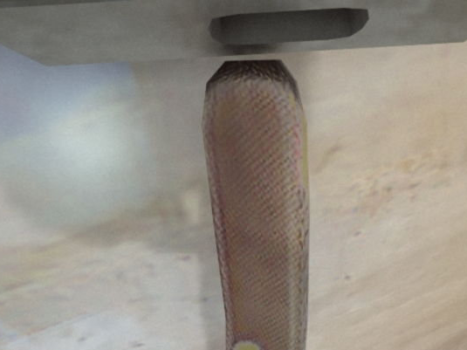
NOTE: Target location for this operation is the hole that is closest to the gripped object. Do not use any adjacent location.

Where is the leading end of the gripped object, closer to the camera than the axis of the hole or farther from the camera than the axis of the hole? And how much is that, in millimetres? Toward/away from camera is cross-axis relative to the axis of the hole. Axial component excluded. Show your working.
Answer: Leading end at [252, 60], hole at [287, 28]
Gap along the axis ≈ 1.9 mm
Pushed straight in, it lands at [251, 49]
Its miss has a component of 18.9 px farther from the camera
Scale that way ≈ 1.83 px/mm
Offset = 18.9 / 1.83 = 10.3 mm
=> 10.3 mm farther
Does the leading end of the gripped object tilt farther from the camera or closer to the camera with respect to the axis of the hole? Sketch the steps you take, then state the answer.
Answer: If it were straight, the gripped object would be seen about 76° from end-on
It's seen about 89° from end-on
Its rear end leans 89 - 76 = 13° farther from the camera, so its leading end points closer to the camera
=> Closer
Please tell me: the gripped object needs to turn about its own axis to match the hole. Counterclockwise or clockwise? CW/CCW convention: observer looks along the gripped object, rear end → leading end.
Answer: Clockwise
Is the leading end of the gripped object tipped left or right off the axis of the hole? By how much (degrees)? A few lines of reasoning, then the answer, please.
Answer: Leading end at [252, 60]
50 mm back along its center line: [260, 283]
If it were straight, that would be at [266, 304]
The difference has a component of 7.2 px left
At about 4.23 px/mm, that's 7.2 / 4.23 = 1.7 mm
Its rear end leans asin(1.7 / 50) = 2° that way, so its leading end points right
=> 2° right
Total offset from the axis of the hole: 12.3 mm
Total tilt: 14°
